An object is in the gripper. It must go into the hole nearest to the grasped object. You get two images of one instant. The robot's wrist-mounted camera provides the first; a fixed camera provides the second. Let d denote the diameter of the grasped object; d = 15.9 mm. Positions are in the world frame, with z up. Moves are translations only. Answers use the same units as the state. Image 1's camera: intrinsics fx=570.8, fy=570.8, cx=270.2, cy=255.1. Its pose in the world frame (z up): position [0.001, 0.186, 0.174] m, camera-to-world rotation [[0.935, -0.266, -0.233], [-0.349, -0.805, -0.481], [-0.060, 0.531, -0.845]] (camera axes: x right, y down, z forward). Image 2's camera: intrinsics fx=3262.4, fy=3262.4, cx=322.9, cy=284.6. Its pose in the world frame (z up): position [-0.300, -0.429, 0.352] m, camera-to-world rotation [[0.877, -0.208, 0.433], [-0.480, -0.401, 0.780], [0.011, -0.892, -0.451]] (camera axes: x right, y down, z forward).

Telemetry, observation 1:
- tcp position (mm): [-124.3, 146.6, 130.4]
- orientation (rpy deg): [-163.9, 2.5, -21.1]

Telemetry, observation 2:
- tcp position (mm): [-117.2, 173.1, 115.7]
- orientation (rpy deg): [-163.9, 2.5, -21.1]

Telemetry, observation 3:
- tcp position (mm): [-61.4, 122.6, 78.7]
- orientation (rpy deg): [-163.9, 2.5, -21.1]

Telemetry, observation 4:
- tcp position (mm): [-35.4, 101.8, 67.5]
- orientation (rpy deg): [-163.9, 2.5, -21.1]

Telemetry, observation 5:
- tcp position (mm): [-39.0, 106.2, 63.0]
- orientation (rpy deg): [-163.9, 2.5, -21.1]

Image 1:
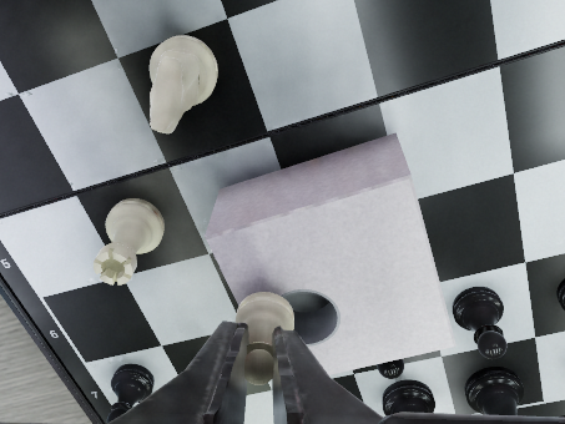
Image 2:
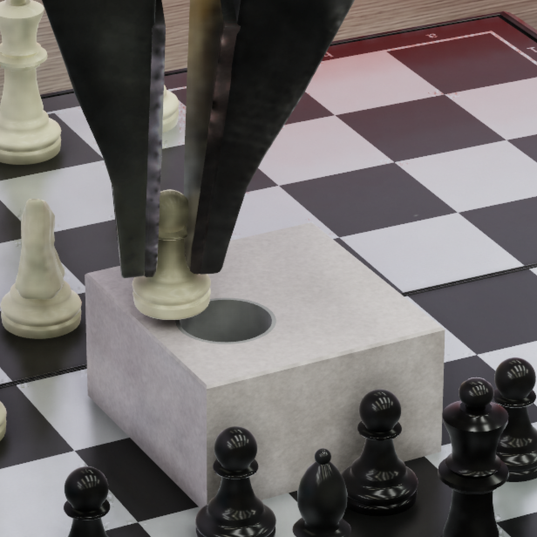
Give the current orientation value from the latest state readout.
[-163.9, 2.5, -21.1]
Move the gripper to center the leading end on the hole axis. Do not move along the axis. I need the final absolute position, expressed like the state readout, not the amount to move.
[-30.4, 99.1, 63.0]
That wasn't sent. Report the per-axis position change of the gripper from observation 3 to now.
[22.4, -16.4, -15.7]
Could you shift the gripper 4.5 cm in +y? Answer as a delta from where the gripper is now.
[0.0, 45.0, 0.0]
